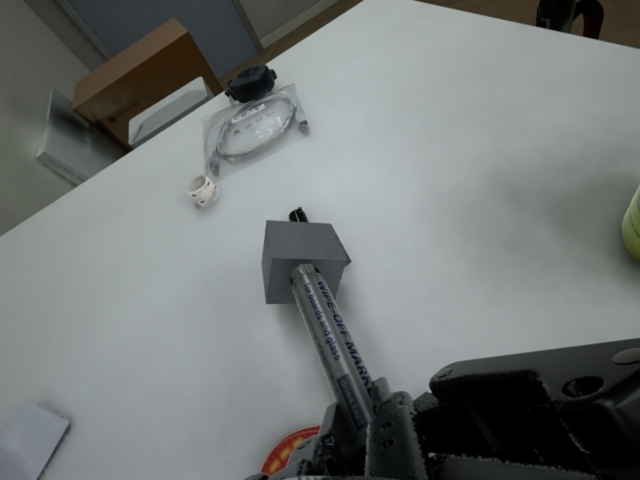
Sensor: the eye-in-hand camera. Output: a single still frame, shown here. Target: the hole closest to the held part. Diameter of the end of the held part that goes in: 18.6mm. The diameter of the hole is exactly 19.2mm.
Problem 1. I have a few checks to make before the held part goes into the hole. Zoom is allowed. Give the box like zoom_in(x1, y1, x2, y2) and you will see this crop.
zoom_in(240, 200, 390, 350)
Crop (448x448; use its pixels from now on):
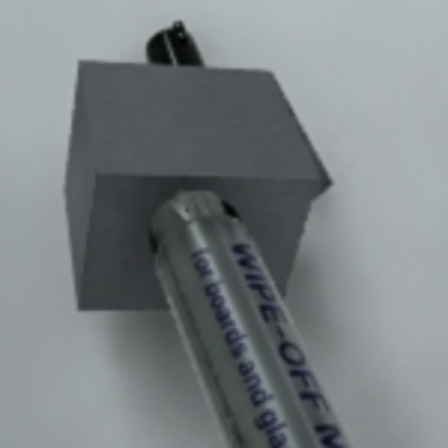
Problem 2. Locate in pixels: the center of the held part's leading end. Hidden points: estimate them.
(177, 193)
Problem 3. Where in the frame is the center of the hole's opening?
(195, 233)
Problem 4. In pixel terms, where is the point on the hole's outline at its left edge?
(150, 246)
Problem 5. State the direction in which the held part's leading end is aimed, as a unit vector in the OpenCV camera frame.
[-0.35, -0.67, 0.65]
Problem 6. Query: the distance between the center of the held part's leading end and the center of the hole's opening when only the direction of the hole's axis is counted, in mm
1.5 mm
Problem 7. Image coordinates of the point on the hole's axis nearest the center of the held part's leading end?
(197, 238)
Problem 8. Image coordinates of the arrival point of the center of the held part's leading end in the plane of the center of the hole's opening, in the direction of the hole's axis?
(176, 188)
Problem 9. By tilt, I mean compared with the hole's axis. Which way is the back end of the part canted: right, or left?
It's canted right.
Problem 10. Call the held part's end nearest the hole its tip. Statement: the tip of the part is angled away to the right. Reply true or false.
false
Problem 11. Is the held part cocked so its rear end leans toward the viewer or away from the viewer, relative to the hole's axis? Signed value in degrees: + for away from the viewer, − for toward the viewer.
12
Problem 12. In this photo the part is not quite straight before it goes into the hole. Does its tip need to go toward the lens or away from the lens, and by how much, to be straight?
Away from the lens, 12°
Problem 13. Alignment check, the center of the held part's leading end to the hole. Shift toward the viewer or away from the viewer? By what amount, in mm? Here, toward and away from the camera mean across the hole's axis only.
away, 12.9 mm
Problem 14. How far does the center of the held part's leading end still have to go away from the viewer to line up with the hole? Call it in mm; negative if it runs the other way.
12.9
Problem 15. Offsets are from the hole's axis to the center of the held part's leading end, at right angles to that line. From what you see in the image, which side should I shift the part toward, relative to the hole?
The right
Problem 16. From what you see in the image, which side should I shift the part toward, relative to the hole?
The right
